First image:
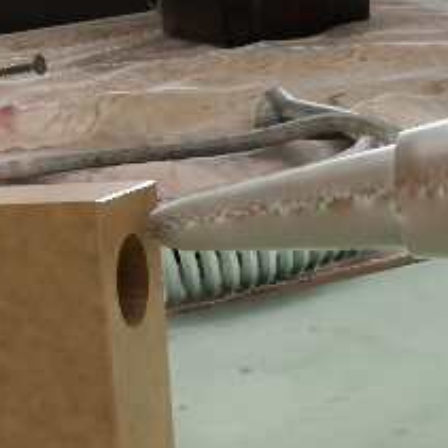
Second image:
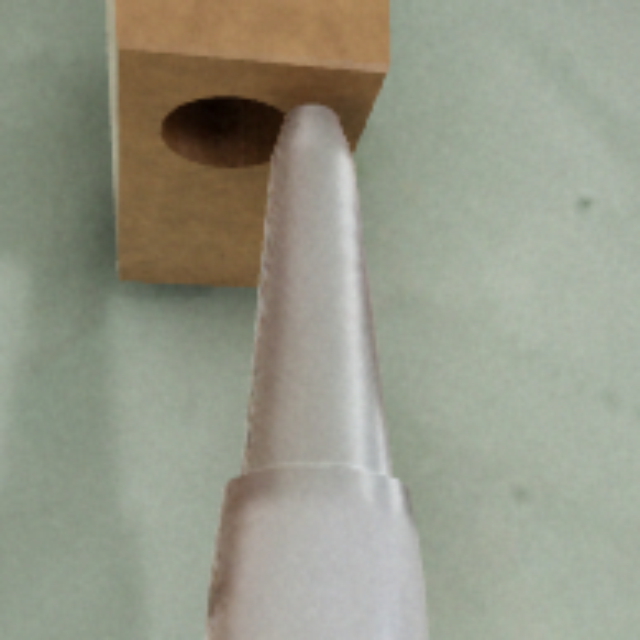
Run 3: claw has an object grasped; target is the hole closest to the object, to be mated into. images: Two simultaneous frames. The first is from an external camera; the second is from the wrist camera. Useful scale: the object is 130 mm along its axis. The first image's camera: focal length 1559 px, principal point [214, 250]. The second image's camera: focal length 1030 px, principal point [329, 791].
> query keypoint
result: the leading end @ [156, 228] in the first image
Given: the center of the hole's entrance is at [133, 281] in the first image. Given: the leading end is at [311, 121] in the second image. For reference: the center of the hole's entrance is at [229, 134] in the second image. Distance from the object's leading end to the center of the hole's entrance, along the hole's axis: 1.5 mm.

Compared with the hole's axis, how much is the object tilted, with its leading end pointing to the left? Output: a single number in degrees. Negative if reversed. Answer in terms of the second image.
-2

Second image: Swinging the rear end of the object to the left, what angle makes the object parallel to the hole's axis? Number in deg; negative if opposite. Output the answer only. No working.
-2

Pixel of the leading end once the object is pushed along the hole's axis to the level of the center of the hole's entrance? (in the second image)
[311, 104]

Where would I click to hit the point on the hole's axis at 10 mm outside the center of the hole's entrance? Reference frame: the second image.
[233, 240]

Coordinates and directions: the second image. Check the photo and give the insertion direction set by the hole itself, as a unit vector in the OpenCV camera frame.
[-0.03, -1.00, -0.08]

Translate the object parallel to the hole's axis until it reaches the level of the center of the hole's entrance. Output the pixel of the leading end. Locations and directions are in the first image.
[146, 228]

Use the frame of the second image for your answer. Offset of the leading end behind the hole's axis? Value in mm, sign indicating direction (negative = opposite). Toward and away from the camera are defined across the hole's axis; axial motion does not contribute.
-5

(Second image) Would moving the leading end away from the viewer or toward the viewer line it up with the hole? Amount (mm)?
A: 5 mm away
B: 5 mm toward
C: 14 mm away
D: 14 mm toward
A

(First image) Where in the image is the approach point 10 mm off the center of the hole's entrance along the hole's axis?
[205, 279]

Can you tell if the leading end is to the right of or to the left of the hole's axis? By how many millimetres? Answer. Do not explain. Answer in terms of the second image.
right, 8 mm

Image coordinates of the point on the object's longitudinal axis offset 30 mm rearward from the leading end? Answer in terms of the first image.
[369, 199]

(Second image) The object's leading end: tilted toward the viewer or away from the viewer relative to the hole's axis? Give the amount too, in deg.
away, 6 degrees

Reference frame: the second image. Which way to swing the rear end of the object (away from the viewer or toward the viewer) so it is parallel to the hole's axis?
away

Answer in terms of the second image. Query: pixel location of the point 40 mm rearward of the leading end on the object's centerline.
[313, 543]
